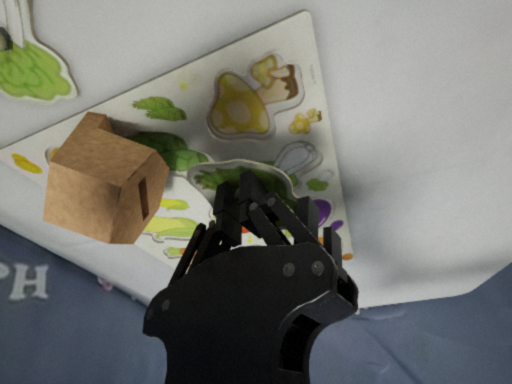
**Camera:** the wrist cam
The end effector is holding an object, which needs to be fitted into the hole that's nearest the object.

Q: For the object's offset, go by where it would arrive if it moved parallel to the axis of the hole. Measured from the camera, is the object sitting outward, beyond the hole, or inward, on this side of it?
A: Inward

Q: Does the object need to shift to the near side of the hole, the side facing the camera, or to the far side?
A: far

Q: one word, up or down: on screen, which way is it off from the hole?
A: up

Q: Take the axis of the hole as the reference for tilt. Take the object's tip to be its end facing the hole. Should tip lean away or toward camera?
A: toward

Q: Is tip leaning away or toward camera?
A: away
